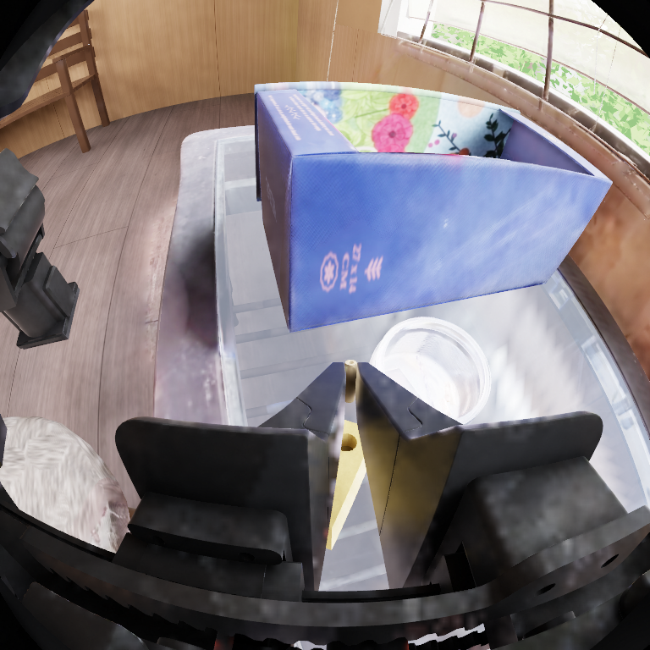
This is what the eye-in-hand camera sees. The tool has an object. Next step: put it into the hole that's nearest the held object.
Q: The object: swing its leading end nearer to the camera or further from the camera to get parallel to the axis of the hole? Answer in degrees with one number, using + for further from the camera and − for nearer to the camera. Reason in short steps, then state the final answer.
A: If it were straight, the object would be seen about 42° from end-on
It's seen about 54° from end-on
Its rear end leans 54 - 42 = 12° further from the camera, so its leading end points nearer to the camera
Answer: 12
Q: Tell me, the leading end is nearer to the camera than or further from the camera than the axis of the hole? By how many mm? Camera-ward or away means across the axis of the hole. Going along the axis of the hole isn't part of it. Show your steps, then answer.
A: Leading end at [349, 400], hole at [346, 442]
Gap along the axis ≈ 25.9 mm
Pushed straight in, it lands at [346, 441]
Its miss has a component of 1.2 px further from the camera
Scale that way ≈ 1.95 px/mm
Offset = 1.2 / 1.95 = 0.6 mm
Answer: further, 0.6 mm
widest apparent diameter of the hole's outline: 22 px
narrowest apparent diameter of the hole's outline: 18 px
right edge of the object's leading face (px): [354, 400]
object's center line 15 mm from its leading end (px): [350, 363]
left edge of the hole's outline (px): [335, 441]
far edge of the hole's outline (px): [346, 433]
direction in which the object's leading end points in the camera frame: [0.00, 0.92, 0.39]
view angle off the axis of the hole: 35°
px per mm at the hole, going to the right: 2.4
